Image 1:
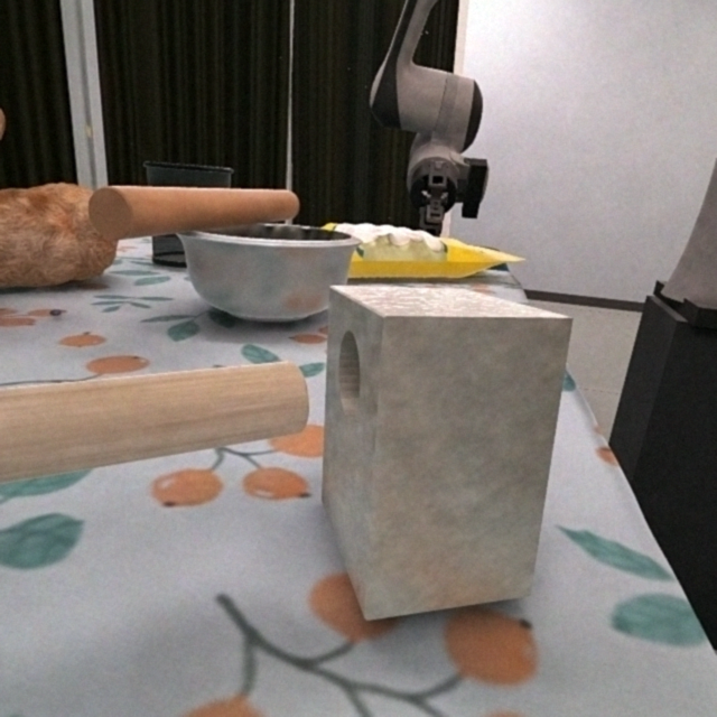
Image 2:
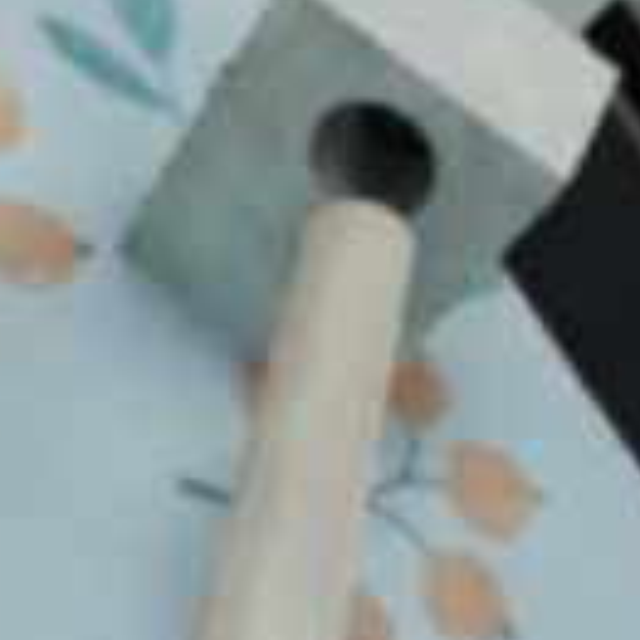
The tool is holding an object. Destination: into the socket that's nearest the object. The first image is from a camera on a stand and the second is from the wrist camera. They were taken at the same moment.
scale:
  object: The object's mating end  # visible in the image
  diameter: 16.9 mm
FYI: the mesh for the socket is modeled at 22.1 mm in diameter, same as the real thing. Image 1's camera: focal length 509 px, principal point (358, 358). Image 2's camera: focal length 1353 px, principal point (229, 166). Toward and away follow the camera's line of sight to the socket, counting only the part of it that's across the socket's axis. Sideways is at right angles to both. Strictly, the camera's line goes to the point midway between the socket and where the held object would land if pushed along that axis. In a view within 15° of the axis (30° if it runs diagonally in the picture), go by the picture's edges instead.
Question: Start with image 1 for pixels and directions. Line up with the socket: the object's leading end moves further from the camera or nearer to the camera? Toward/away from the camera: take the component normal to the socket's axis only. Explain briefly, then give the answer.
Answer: Image 1: leading end at (296, 397), socket at (348, 374)
Image 2: leading end at (359, 239), socket at (370, 162)
Let g be the gap along the axis, d the offset away from image 1's camera, and s the offset downward in image 1
s ≈ 5.0 mm
In image 1 it looks 12.3 mm out along the axis: 0.97 g + 0.24 d = 12.3
In image 2 it looks 5.8 mm across the axis (right is positive): -0.96 d + 0.29 s = 5.8
Solving: g = 13.8 mm, d = -4.5 mm
So: further
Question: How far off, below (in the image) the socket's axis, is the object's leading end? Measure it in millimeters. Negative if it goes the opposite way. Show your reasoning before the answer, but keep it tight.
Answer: Leading end at (296, 397), socket at (348, 374)
Gap along the axis ≈ 13.8 mm
Pushed straight in, it lands at (353, 395)
Its miss has a component of 20.6 px toward the bottom of the picture
Scale that way ≈ 4.09 px/mm
Offset = 20.6 / 4.09 = 5.0 mm
So: 5.0
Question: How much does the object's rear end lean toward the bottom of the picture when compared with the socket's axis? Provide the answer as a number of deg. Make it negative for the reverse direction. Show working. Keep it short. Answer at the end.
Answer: Leading end at (296, 397)
30 mm back along its center line: (159, 415)
If it were straight, that would be at (159, 401)
The difference has a component of 12.8 px toward the bottom of the picture
At about 4.74 px/mm, that's 12.8 / 4.74 = 2.7 mm
Its rear end leans asin(2.7 / 30) = 5° that way, so its leading end points toward the top of the picture
So: 5
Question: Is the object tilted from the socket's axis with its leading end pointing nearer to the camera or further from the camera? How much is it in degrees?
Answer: further, 13 degrees
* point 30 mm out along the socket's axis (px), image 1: (224, 377)
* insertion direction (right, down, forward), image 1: [0.97, -0.01, 0.26]
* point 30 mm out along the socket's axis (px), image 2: (301, 254)
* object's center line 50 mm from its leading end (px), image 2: (302, 488)
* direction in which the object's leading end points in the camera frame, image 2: [0.22, -0.59, 0.78]
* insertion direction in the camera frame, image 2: [0.42, -0.45, 0.79]
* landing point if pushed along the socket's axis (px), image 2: (388, 198)
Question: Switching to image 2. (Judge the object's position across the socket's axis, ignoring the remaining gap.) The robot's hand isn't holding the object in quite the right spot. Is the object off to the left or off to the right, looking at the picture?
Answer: It's off to the right.
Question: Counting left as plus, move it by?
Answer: 5.7 mm
